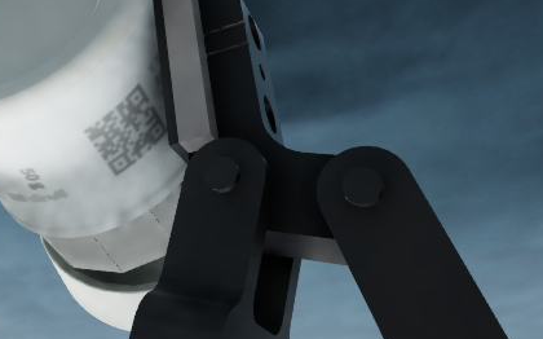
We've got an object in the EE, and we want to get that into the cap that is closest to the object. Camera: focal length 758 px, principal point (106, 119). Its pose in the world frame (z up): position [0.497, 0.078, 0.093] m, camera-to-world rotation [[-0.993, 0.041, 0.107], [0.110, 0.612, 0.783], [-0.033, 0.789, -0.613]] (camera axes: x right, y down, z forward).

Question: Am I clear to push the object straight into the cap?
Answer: Not yet. Tilt the object's back end 7° right and 7° toward the camera, pivoting on its leading end. Shift the object 1 mm right and 2 mm away from the camera. Then push it straight in.

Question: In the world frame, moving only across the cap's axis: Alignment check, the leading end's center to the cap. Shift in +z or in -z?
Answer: -z

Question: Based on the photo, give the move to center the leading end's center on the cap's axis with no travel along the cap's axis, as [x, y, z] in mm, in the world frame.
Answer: [-0.4, 0.0, -1.9]

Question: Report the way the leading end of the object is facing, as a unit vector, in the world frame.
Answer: [-0.34, 0.93, 0.11]

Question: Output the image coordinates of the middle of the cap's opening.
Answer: (143, 189)

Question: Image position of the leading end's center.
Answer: (133, 179)

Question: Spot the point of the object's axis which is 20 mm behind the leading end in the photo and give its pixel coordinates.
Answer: (92, 121)

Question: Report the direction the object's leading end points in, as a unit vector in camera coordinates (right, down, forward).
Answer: [0.44, 0.64, 0.63]

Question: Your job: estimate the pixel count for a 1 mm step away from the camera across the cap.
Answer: 3.5

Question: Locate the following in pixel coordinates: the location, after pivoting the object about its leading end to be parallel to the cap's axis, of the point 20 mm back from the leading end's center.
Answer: (106, 122)

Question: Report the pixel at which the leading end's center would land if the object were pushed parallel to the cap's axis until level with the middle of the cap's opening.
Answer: (141, 196)
